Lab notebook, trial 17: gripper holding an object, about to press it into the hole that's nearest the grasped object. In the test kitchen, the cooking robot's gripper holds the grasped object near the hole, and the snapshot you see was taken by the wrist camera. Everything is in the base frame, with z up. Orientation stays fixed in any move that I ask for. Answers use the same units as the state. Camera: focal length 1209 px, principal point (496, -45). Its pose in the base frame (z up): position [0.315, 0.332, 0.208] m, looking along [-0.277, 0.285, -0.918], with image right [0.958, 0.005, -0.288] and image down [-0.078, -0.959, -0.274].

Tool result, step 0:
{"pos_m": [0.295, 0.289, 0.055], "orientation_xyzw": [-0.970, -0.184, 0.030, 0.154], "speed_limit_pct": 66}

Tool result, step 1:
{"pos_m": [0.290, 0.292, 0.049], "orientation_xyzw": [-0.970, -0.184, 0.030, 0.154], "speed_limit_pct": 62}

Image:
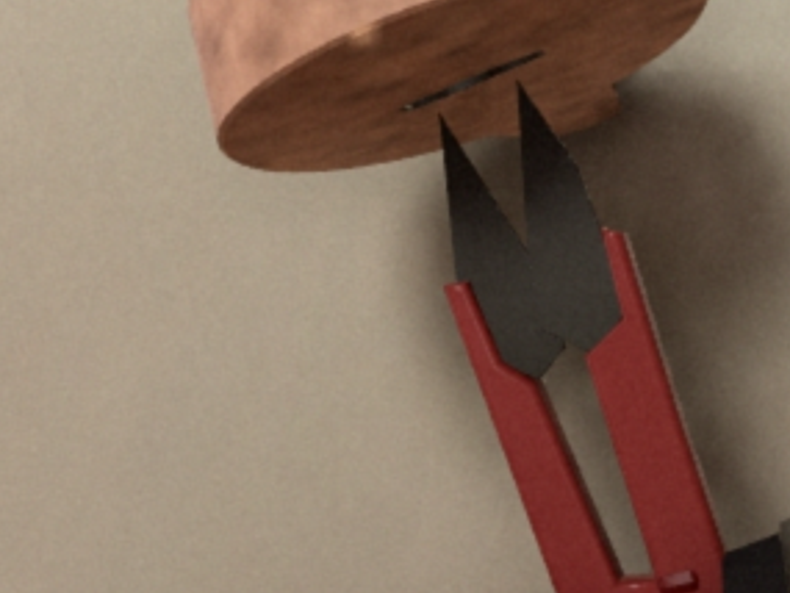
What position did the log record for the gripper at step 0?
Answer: [0.295, 0.289, 0.055]
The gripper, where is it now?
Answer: [0.290, 0.292, 0.049]
